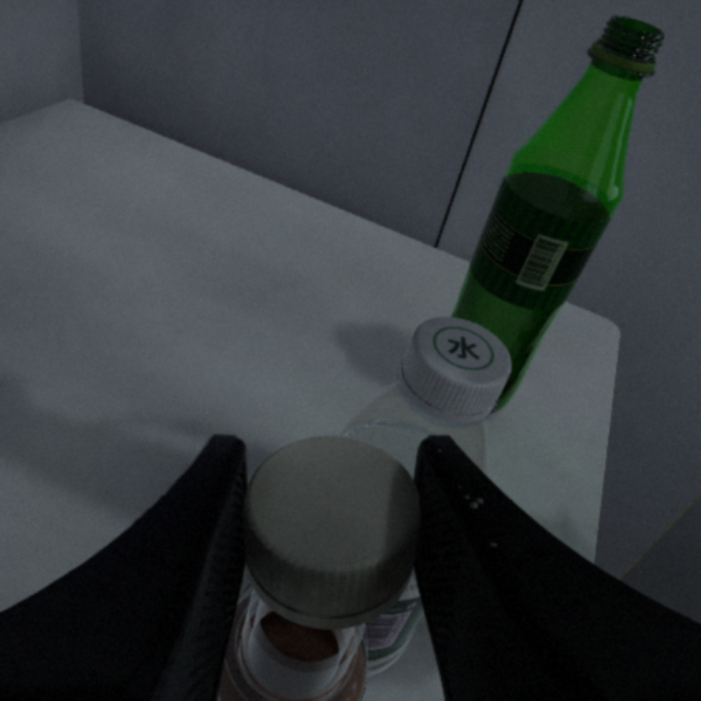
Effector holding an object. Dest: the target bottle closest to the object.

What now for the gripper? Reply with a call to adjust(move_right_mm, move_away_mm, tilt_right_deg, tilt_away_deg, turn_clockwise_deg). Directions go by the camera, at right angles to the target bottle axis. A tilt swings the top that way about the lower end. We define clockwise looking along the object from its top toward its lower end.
adjust(-0.1, -0.3, 10, -2, 0)
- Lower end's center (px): [330, 550]
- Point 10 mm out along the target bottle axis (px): [316, 587]
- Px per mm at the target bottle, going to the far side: 4.5

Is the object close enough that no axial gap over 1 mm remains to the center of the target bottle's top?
No
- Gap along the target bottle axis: 2.4 cm
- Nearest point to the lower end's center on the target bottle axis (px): [329, 551]
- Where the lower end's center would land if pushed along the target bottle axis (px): [308, 609]
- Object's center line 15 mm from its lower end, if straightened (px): [346, 504]
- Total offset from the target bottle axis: 0.0 cm
